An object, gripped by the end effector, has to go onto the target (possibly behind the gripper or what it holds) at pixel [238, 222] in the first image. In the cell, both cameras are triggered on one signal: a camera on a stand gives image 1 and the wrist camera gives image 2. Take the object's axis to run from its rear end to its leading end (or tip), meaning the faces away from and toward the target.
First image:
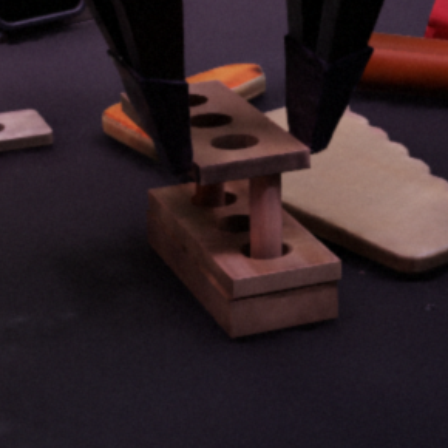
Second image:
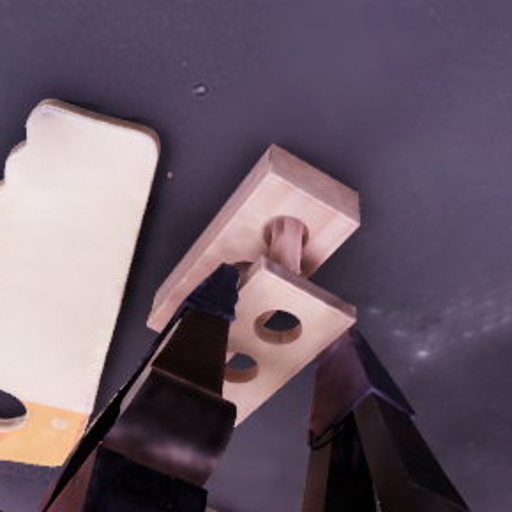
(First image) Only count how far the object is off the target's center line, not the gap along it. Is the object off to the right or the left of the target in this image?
The left

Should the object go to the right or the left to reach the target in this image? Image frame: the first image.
The right

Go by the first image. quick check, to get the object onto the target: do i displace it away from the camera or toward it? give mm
toward the camera, 6.2 mm

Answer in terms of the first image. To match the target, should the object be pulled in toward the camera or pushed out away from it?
Pulled in
